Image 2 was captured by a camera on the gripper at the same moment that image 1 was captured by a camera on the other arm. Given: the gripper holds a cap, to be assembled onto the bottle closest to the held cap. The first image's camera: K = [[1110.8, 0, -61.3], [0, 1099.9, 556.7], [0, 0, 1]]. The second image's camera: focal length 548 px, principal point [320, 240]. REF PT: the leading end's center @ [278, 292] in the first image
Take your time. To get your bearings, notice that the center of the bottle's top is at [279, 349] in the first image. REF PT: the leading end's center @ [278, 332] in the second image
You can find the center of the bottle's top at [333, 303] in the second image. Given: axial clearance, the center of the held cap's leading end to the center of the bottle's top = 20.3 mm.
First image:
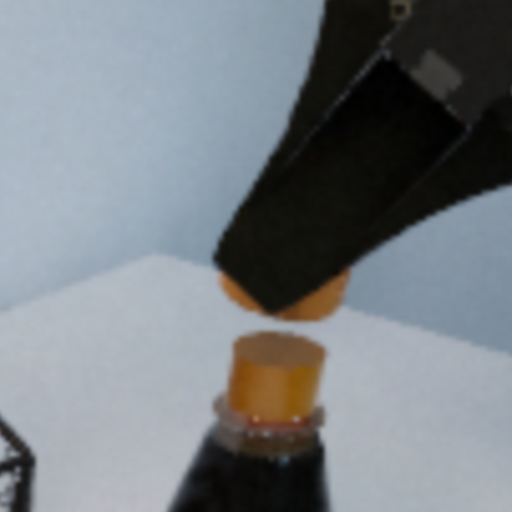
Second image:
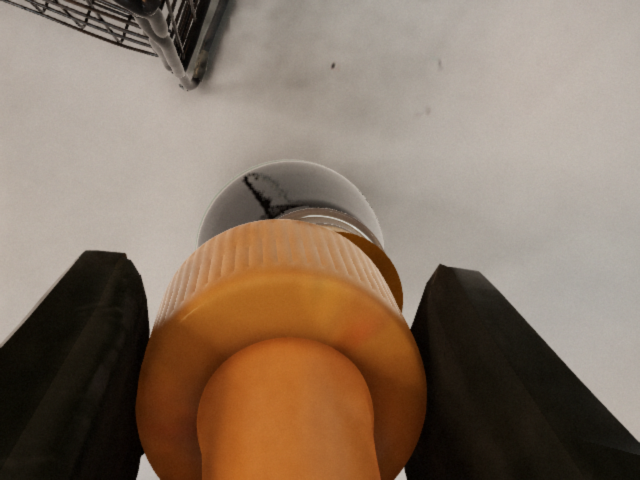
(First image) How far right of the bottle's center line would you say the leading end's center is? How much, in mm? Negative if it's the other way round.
-2.8
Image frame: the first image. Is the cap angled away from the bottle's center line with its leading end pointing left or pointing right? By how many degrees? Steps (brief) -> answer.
Leading end at [278, 292]
10 mm back along its center line: [290, 257]
If it were straight, that would be at [284, 255]
The difference has a component of 5.9 px right
At about 4.11 px/mm, that's 5.9 / 4.11 = 1.4 mm
Its back end leans asin(1.4 / 10) = 8° that way, so its leading end points left
Answer: 8° left
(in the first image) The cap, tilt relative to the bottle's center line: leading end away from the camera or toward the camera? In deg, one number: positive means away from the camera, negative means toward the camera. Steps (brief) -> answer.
If it were straight, the cap would be seen about 69° from end-on
It's seen about 65° from end-on
Its back end leans 69 - 65 = 4° toward the camera, so its leading end points away from the camera
Answer: +4
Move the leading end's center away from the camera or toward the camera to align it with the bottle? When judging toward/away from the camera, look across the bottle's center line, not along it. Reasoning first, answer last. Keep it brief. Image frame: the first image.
The first image: leading end at [278, 292], bottle at [279, 349]
The second image: leading end at [278, 332], bottle at [333, 303]
Let g be the gap along the axis, d the offset away from the first image's camera, and s the offset to the right in the first image
s ≈ -2.8 mm
In the first image it looks 14.4 mm out along the axis: 0.92 g + 0.39 d = 14.4
In the second image it looks -8.1 mm across the axis (right is positive): 0.87 d - 0.5 s = -8.1
Solving: g = 20.3 mm, d = -10.9 mm
Answer: Away
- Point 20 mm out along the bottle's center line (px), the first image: [291, 280]
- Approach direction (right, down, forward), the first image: [0.01, 0.82, 0.57]
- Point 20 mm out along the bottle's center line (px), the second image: [359, 334]
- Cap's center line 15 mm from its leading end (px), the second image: [283, 389]
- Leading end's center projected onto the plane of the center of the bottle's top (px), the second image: [268, 300]
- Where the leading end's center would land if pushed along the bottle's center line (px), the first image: [266, 364]
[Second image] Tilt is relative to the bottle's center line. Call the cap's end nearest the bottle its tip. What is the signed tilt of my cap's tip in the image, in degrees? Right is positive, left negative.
3°
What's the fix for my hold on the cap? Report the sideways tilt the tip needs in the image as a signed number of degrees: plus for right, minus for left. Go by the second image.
-3°
